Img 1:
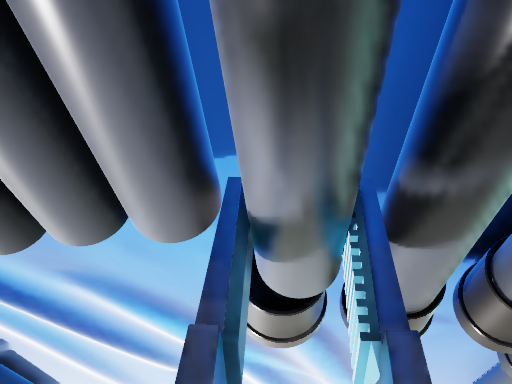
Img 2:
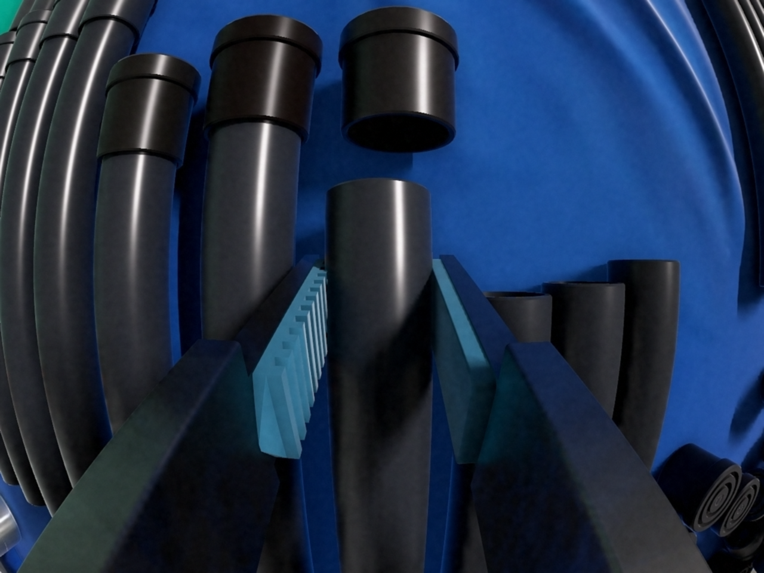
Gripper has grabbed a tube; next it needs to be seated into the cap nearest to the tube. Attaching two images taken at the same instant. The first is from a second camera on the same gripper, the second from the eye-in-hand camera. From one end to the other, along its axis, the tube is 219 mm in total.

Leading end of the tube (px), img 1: (298, 257)
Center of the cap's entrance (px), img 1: (281, 271)
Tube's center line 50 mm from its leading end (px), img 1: (300, 177)
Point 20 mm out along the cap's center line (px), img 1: (282, 245)
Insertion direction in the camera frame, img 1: [0.03, 0.51, 0.86]
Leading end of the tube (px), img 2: (378, 193)
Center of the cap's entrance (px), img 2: (398, 135)
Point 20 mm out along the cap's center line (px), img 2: (397, 212)
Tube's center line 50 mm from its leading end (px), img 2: (379, 402)
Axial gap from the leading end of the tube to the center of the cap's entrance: 16 mm
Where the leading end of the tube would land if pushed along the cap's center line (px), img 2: (379, 132)
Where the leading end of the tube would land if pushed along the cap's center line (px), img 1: (296, 277)

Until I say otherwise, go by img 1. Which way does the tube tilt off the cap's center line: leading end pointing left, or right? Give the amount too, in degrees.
Right, 1°

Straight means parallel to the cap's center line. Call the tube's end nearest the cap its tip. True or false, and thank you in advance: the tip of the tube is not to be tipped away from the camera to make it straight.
True

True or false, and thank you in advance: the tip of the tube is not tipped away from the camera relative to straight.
False

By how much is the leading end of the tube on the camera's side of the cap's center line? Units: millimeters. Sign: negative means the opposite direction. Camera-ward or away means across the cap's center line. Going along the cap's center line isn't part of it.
2

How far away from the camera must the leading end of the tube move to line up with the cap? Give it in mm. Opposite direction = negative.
2
